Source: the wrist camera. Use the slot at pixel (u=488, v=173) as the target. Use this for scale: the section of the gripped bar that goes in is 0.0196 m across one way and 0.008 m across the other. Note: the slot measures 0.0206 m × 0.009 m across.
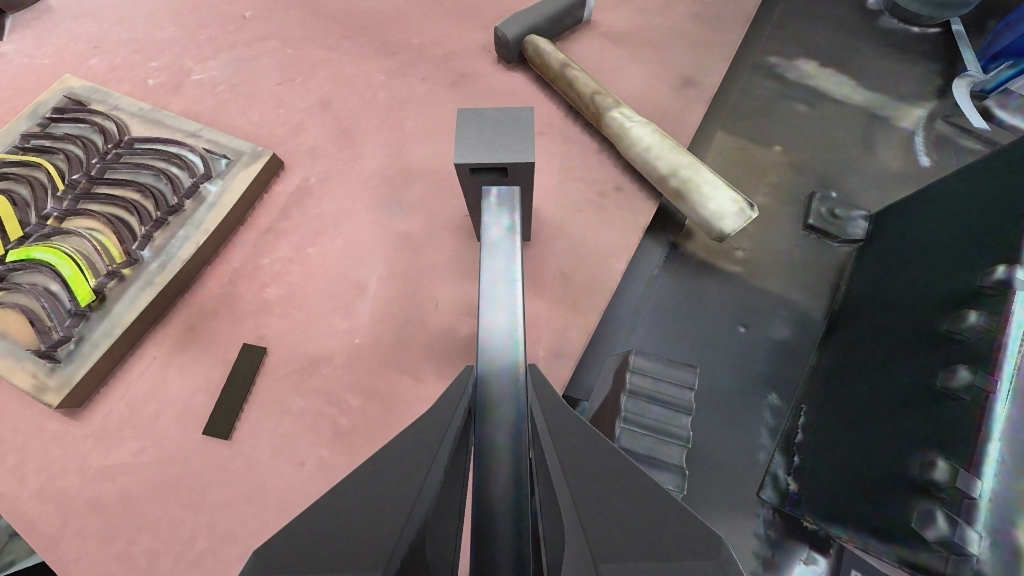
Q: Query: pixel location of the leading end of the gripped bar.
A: (501, 190)
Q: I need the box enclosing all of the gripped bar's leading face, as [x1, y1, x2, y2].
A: [481, 184, 520, 195]
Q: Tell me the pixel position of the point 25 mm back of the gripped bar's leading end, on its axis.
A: (501, 231)
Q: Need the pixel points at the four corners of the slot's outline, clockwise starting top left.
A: (468, 167), (507, 167), (508, 178), (471, 178)
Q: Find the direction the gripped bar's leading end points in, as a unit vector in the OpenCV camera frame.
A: [-0.01, -0.91, 0.41]
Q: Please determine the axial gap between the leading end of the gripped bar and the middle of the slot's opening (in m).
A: 0.014
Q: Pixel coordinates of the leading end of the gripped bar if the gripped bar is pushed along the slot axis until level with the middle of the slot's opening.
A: (501, 168)
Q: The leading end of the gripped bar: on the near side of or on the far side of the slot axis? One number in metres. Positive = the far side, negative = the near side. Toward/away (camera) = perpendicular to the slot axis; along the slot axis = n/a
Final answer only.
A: -0.004
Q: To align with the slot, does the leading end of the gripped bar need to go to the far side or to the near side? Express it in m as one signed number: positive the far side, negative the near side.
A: 0.004
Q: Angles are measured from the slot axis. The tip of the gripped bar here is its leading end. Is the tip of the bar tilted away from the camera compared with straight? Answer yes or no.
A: yes
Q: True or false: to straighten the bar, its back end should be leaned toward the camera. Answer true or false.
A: false
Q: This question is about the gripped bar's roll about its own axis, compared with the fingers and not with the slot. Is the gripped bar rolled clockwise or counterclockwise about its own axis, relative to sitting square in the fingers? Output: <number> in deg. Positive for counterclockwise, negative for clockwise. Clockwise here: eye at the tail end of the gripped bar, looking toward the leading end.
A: 0
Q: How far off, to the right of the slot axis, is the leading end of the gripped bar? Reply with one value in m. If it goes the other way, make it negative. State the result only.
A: 0.007
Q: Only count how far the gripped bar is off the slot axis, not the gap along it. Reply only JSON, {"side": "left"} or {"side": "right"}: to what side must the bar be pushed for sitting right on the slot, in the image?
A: {"side": "left"}
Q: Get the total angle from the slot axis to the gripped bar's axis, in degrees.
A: 6
